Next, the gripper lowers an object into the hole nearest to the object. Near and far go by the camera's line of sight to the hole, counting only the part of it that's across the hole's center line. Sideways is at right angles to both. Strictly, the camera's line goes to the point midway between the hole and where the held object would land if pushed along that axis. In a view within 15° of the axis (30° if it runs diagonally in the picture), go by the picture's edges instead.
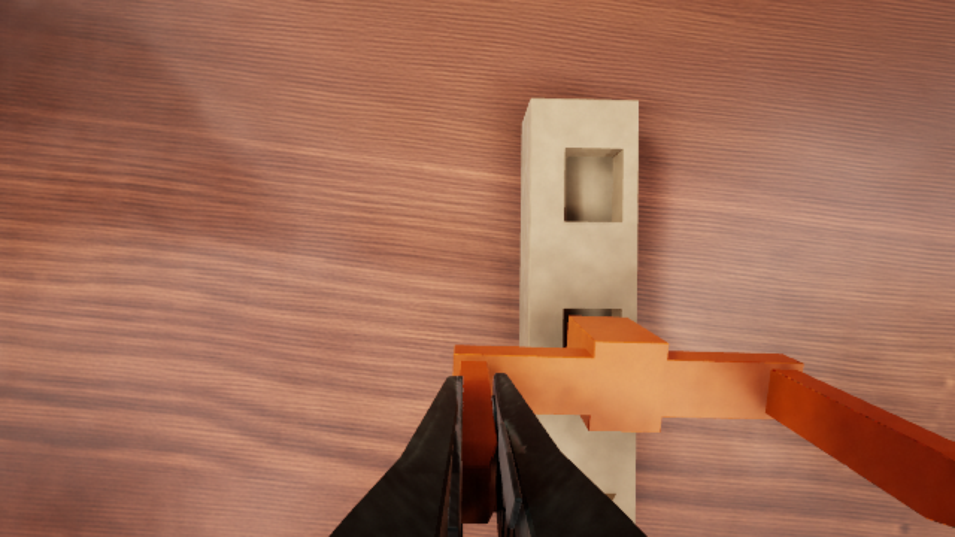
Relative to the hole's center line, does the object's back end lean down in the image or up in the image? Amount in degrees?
Down, 7°
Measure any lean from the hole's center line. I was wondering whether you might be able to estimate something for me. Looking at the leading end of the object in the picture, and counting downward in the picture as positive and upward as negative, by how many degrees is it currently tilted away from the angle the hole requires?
-7°
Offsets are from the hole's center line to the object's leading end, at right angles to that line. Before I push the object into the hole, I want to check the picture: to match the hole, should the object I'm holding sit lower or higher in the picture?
higher
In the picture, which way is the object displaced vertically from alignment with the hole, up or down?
Down
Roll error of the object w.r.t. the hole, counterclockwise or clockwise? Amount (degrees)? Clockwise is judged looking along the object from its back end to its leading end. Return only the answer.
Clockwise, 1°
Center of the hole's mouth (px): [592, 346]
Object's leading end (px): [595, 352]
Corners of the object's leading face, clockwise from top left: [568, 315], [627, 317], [621, 389], [563, 387]
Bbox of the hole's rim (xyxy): [562, 308, 622, 383]
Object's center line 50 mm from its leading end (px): [660, 421]
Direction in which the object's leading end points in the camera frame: [-0.02, -0.12, 0.99]
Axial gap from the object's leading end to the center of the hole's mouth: 7 mm
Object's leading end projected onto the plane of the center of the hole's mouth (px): [589, 349]
